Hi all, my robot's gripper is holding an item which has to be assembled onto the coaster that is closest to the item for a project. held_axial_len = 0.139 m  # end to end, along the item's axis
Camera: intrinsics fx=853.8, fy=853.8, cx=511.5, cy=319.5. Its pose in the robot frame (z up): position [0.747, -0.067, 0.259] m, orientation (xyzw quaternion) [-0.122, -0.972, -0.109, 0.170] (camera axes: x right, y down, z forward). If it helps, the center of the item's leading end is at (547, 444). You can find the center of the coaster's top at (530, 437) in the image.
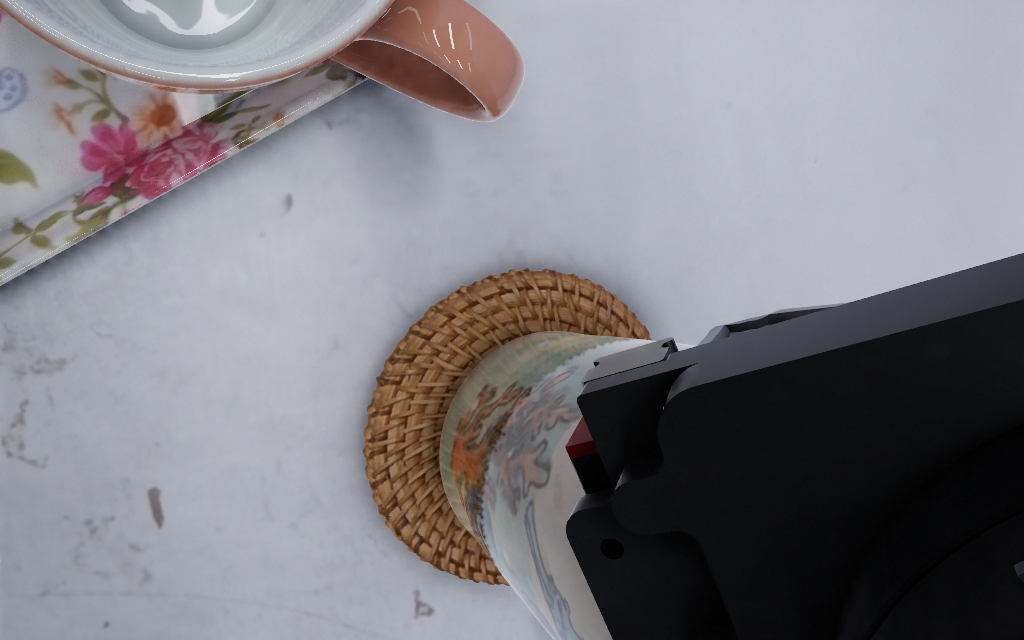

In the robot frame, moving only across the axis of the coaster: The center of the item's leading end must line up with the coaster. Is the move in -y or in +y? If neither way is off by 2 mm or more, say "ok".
-y
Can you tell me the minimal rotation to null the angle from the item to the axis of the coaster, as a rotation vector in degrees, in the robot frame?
[-3, 3, 0]
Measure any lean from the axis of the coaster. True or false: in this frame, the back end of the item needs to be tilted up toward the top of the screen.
False
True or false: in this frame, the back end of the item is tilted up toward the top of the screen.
True
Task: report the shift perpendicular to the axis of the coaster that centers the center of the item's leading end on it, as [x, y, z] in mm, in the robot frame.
[4.4, -3.0, 0.0]
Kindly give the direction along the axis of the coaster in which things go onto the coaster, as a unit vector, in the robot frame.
[0.00, 0.00, -1.00]
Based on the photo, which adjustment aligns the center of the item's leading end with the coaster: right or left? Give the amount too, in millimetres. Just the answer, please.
5.0 mm left
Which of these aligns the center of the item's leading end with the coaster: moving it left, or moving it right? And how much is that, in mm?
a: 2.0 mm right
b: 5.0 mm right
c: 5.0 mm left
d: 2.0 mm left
c
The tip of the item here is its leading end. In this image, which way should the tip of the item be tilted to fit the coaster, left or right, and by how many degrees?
Right, 2.2 degrees
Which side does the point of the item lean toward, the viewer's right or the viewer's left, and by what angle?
The viewer's left, 2.2°
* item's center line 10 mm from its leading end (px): (560, 451)
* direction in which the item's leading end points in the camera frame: [-0.39, -0.10, 0.91]
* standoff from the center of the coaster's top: 3.0 mm
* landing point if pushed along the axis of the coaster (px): (543, 441)
